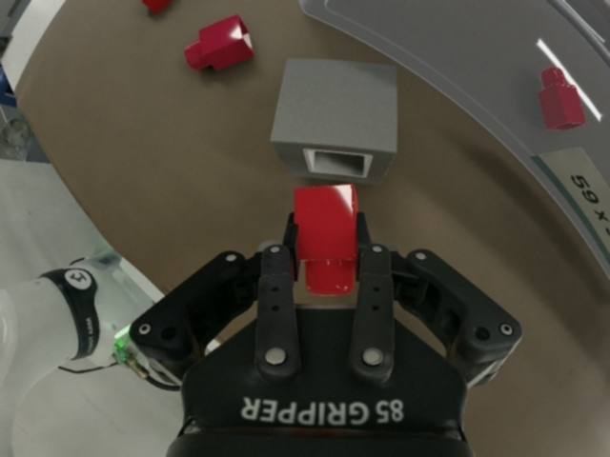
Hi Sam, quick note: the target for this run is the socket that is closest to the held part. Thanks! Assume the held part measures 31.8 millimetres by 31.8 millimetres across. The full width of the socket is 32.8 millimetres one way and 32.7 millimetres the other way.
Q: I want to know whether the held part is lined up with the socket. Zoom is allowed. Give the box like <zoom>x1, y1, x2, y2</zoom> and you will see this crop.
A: <zoom>230, 110, 450, 330</zoom>
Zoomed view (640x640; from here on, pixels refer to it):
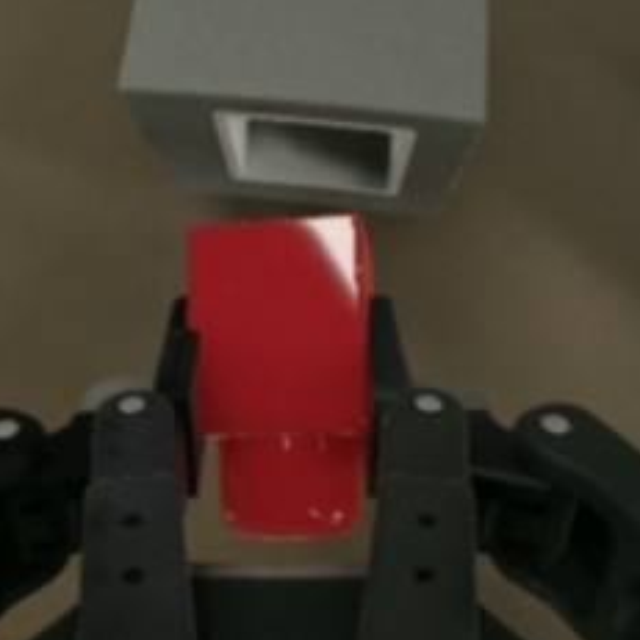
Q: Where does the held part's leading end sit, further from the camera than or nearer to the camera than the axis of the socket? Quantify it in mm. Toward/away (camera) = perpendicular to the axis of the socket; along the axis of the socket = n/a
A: 2.0 mm further
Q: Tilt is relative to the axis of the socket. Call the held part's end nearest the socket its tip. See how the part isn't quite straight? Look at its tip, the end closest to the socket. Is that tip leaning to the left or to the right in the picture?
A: Left
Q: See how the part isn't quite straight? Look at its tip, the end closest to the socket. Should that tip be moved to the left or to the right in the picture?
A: Right
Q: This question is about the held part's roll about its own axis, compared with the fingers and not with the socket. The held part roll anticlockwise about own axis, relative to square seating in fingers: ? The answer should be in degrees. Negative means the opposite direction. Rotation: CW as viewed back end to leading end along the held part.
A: +9
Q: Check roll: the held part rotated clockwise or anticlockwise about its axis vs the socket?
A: Anticlockwise
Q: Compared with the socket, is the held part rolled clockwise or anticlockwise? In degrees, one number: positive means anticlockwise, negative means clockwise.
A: +8
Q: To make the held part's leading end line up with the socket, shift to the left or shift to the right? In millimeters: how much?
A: 3.6 mm right
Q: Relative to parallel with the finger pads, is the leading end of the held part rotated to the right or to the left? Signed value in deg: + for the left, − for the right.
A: +1
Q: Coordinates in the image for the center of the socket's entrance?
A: [314, 156]
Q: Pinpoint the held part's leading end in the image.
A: [286, 243]
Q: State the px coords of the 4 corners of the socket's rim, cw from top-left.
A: [225, 116], [403, 133], [387, 191], [240, 176]
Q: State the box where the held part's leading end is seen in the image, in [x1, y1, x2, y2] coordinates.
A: [186, 212, 371, 267]
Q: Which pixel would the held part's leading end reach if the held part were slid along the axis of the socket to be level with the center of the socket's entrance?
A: [296, 157]
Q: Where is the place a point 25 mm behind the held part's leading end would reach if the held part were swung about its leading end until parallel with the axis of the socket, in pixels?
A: [271, 368]
